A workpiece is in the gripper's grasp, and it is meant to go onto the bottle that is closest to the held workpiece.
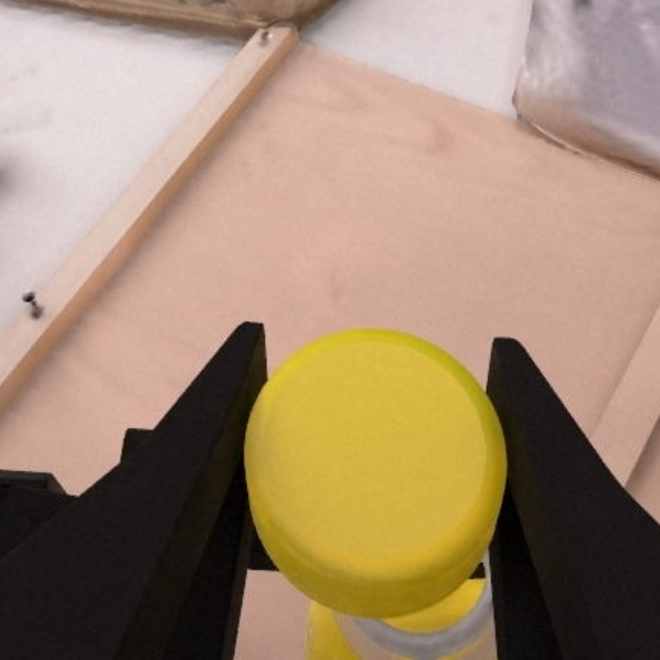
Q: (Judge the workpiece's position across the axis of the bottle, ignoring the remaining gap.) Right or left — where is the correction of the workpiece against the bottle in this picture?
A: Right
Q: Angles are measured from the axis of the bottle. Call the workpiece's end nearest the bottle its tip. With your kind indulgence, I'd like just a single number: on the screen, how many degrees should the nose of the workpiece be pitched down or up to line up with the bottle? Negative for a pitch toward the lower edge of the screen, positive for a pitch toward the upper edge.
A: -1.9°
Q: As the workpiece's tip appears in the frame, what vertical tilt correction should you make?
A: Tip tilted down
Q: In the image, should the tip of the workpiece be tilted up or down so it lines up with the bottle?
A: down
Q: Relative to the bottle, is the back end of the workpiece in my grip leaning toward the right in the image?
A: Yes
